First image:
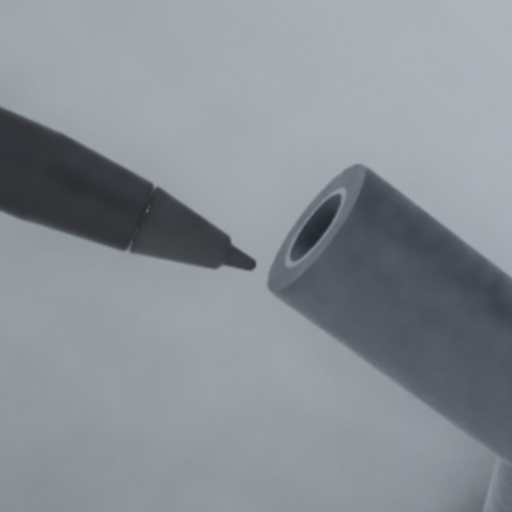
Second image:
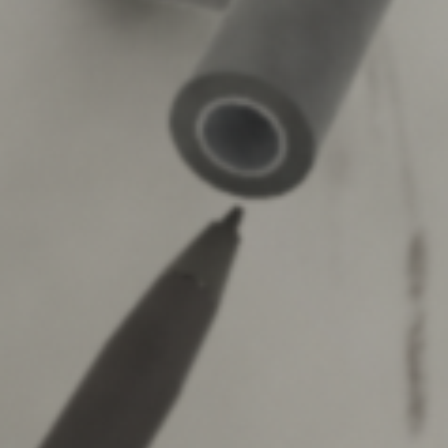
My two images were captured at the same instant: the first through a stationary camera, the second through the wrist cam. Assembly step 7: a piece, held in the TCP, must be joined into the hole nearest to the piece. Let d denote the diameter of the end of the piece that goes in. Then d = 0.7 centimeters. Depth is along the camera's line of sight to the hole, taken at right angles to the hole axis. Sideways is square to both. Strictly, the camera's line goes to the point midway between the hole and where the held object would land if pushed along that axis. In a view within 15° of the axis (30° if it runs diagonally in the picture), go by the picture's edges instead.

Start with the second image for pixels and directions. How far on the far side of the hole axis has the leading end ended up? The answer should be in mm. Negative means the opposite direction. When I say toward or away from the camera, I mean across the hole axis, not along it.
6
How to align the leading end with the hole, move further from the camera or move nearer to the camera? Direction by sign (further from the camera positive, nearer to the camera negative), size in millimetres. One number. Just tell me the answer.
-6
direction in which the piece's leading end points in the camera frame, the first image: [0.91, 0.37, 0.18]
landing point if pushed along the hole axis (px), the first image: (278,283)
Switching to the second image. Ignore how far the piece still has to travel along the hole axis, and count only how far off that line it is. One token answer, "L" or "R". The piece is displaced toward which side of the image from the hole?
R
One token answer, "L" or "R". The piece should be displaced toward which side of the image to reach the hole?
L
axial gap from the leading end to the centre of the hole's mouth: 3 mm
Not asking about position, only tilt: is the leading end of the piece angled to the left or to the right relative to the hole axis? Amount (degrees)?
right, 4°
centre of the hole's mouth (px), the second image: (241,137)
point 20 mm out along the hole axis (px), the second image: (174,263)
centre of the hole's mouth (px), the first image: (315,227)
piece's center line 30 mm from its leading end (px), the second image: (100,438)
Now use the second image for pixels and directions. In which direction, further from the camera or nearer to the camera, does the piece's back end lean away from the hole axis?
further
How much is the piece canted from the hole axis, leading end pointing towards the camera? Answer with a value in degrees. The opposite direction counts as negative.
15
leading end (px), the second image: (240,206)
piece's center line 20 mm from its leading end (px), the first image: (62,185)
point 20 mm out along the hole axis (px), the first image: (150,104)
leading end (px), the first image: (256,267)
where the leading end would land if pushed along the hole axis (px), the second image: (248,190)
